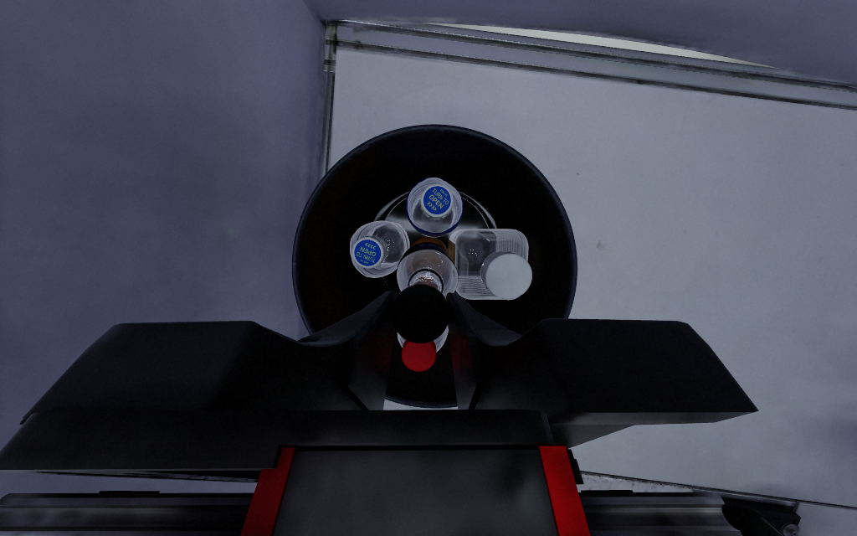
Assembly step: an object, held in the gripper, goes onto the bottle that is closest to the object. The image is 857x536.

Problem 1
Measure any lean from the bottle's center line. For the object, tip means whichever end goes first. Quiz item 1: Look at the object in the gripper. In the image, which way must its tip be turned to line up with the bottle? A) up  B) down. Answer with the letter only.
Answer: A

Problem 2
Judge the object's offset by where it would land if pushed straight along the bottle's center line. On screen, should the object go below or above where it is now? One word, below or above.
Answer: below

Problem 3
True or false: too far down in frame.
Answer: False

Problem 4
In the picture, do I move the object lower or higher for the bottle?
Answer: Move it lower in the picture.
